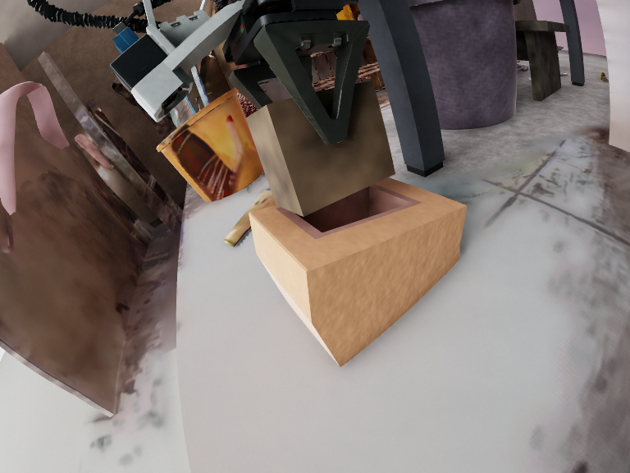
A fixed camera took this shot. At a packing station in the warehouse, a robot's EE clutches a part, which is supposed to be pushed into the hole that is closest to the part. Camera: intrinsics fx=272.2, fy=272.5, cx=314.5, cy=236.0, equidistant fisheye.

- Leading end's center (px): (335,189)
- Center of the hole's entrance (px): (350,204)
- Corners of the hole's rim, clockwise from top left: (286,207), (369,186), (411,202), (322,232)
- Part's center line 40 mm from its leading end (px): (320,137)
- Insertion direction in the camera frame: [0.07, 0.88, 0.47]
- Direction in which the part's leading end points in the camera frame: [0.28, 0.87, 0.41]
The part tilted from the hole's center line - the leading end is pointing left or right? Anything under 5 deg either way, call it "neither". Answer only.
Right
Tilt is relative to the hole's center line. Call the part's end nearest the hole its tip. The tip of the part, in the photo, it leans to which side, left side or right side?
right
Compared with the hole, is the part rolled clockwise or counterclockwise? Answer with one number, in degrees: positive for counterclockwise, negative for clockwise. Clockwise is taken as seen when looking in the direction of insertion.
-1
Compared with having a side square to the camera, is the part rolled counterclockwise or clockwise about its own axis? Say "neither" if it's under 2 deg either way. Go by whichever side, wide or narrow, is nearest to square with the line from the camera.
Counterclockwise
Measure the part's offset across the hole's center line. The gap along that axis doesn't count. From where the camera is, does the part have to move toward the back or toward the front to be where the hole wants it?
front
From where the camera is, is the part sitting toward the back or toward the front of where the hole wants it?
back
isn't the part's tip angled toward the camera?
yes
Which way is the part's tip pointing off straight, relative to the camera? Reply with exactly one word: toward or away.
toward
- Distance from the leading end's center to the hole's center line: 12.8 mm
